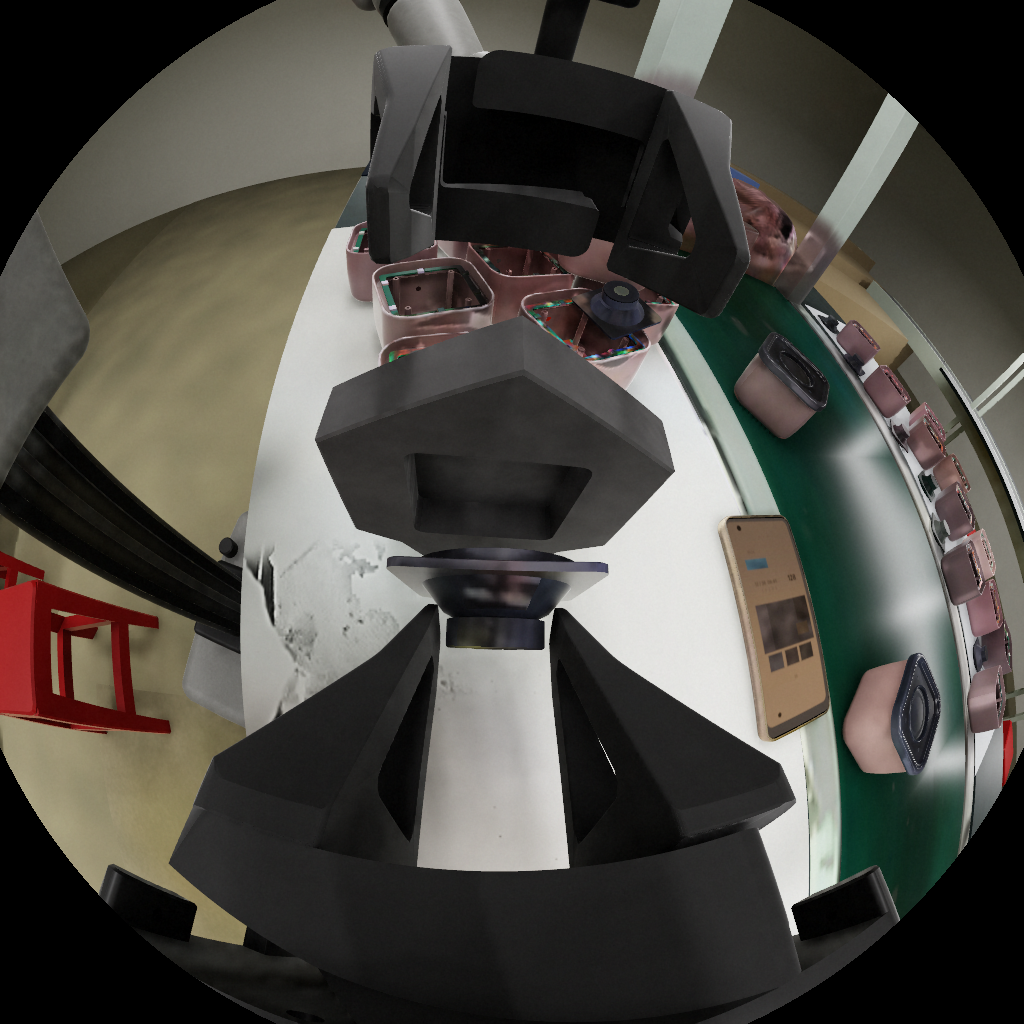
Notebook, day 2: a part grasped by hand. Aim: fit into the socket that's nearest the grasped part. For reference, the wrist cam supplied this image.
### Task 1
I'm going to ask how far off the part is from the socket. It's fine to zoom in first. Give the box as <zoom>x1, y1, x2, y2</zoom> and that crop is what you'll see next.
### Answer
<zoom>290, 450, 650, 810</zoom>
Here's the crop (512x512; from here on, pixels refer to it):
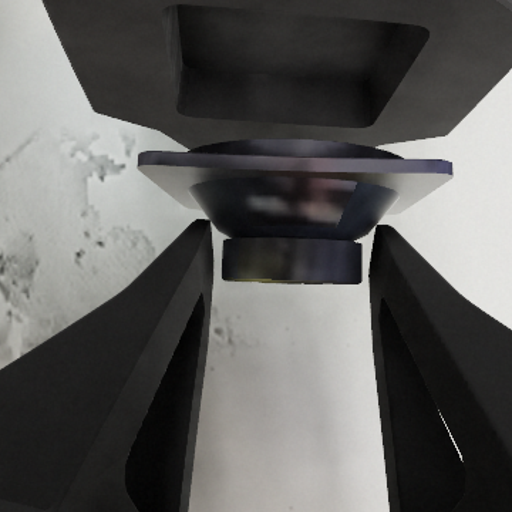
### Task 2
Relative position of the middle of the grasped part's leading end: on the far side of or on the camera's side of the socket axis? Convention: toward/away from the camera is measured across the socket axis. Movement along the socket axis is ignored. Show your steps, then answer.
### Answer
Leading end at (294, 163), socket at (285, 78)
Gap along the axis ≈ 22.4 mm
Pushed straight in, it lands at (296, 67)
Its miss has a component of 11.0 px towards the camera
Scale that way ≈ 2.07 px/mm
Offset = 11.0 / 2.07 = 5.3 mm
=> camera's side
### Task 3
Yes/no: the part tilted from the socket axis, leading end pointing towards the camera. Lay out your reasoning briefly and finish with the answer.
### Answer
Leading end at (294, 163)
20 mm back along its center line: (292, 260)
If it were straight, that would be at (293, 259)
The difference has a component of 1.6 px away from the camera
At about 0.75 px/mm, that's 1.6 / 0.75 = 2.1 mm
Its rear end leans asin(2.1 / 20) = 6° that way, so its leading end points towards the camera
=> yes
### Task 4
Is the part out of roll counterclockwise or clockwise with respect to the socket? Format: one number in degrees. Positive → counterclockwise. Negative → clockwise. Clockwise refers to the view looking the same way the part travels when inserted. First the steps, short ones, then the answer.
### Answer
Across its leading end, its midline runs from (181, 159) to (407, 165)
Matched to the socket, that would run from (180, 156) to (403, 168)
So it's rolled about 6° counterclockwise
=> +6
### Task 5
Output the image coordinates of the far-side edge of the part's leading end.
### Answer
(293, 183)
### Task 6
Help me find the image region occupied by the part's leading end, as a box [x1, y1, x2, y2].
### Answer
[180, 132, 408, 183]
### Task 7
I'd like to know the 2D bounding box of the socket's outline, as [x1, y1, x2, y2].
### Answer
[159, 2, 435, 129]
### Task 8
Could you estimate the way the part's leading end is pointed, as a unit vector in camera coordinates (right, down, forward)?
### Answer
[0.02, -0.94, 0.35]
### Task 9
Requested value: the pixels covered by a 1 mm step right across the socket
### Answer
4.3
